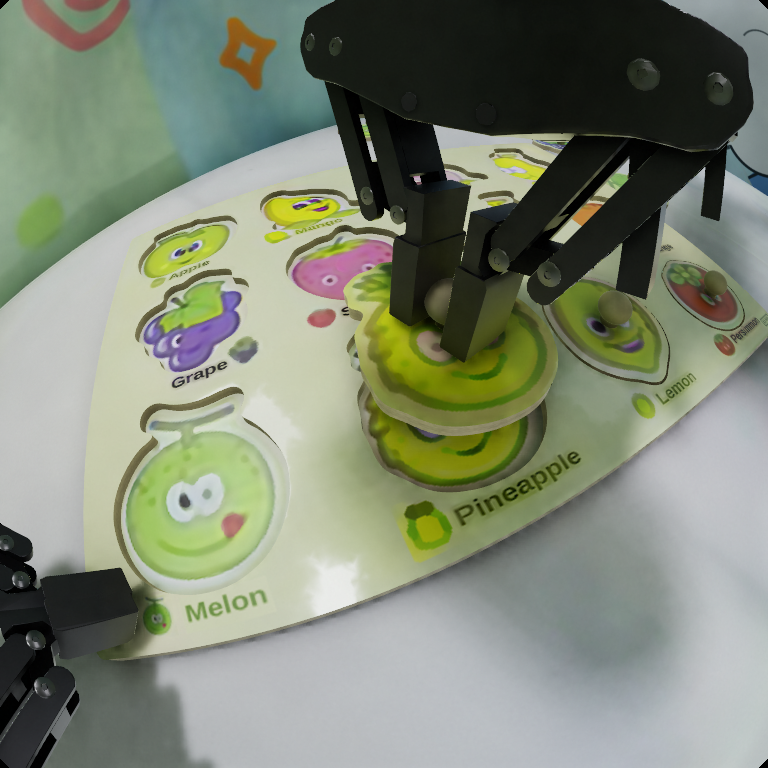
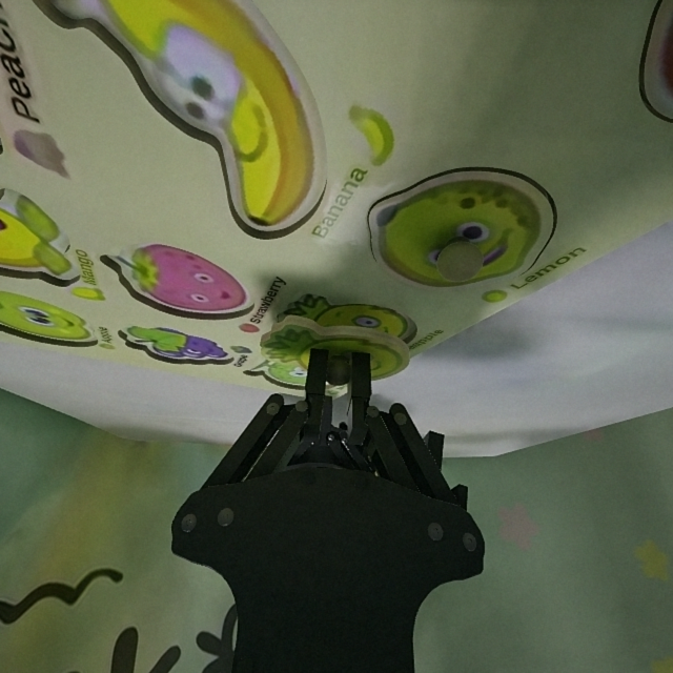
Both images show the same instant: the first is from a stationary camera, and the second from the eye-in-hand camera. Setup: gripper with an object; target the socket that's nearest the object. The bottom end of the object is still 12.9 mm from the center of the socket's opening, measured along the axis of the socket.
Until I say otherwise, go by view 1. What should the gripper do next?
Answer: Shift the object 1 mm right and 7 mm towards the camera. Then guide it straight in.
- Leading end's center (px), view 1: (443, 330)
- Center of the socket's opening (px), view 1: (442, 382)
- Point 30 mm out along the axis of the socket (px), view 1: (449, 298)
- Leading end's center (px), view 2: (335, 349)
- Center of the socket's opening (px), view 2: (347, 329)
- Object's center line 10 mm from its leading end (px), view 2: (334, 371)
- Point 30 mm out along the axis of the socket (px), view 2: (344, 392)
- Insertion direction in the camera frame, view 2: [0.05, -0.89, 0.45]
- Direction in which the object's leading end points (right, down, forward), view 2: [0.06, -0.89, 0.46]
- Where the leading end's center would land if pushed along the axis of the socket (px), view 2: (337, 323)
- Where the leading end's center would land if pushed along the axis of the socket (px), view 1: (440, 362)
